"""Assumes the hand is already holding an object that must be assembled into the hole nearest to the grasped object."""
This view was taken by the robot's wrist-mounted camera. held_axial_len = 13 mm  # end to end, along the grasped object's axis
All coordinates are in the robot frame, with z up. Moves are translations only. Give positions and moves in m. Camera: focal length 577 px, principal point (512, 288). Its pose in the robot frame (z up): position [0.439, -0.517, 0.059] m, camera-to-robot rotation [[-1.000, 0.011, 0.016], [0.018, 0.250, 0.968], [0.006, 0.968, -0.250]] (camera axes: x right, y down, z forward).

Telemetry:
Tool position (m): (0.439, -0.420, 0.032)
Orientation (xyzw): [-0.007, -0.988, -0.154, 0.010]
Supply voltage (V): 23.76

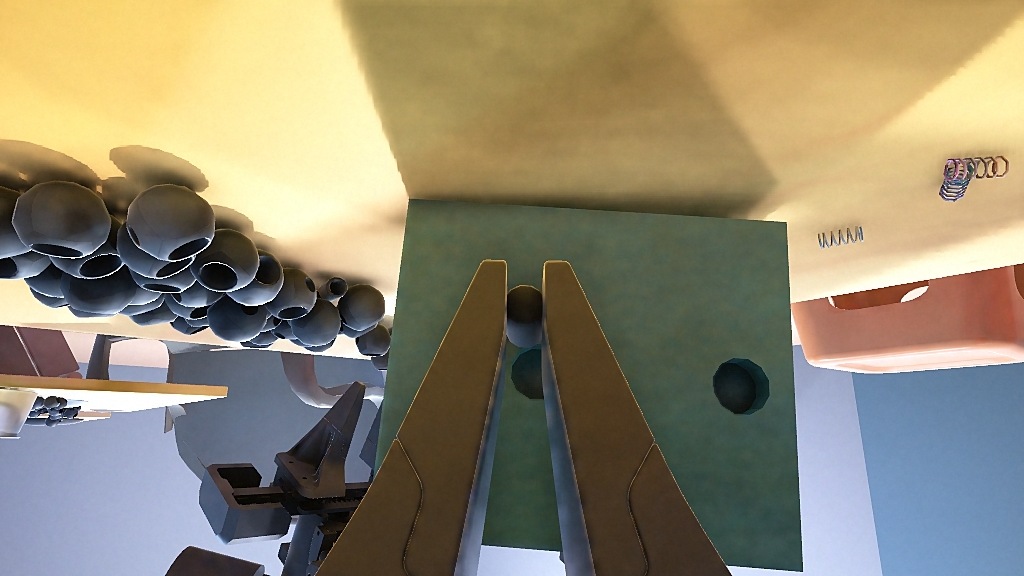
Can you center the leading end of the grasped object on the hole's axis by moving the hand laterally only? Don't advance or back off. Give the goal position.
(0.436, -0.420, 0.037)
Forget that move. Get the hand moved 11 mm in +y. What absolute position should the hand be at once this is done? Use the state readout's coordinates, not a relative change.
(0.439, -0.409, 0.032)
